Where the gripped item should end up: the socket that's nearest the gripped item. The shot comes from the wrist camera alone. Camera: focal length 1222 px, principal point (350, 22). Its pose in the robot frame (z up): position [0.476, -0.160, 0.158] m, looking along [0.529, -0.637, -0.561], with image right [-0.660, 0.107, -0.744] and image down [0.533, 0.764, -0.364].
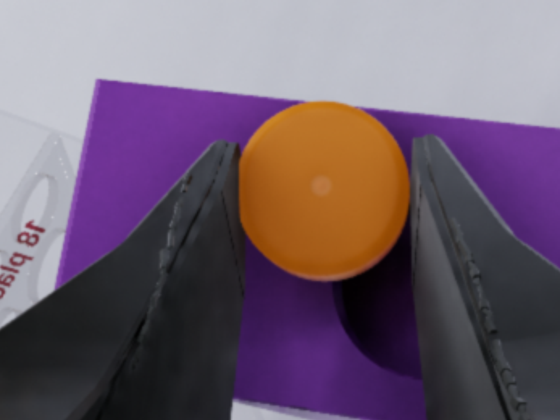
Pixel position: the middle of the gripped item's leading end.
(325, 196)
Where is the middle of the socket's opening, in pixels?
(425, 280)
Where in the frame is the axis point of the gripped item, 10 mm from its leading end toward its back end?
(321, 186)
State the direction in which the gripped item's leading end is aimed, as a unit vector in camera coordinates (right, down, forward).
[0.03, 0.25, 0.97]
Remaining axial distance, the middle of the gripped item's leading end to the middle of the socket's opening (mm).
Unclear when looking along the axis: about 0 to 12 mm. A side view would help.
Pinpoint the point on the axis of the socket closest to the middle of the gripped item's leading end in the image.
(422, 278)
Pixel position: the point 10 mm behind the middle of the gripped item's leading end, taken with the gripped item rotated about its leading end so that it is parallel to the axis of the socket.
(309, 184)
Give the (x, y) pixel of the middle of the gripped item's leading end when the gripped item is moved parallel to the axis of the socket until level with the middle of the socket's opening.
(330, 199)
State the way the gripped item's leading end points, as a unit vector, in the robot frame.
[0.63, -0.42, -0.66]
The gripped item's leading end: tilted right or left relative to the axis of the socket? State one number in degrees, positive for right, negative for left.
-8
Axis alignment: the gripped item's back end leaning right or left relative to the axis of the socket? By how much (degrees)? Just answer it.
Right, 8°
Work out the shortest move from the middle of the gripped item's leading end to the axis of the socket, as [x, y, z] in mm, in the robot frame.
[-5.5, 11.6, -9.5]
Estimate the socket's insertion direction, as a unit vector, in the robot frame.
[0.53, -0.38, -0.76]
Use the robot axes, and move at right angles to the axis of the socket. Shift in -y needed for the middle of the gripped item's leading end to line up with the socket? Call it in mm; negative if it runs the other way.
-11.6
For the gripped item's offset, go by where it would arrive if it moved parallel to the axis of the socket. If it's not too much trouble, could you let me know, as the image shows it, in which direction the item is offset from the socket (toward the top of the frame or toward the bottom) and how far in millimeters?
Toward the top of the frame, 10.4 mm
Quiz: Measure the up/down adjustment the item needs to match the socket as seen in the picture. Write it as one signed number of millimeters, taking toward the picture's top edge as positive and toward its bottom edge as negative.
-10.4 mm
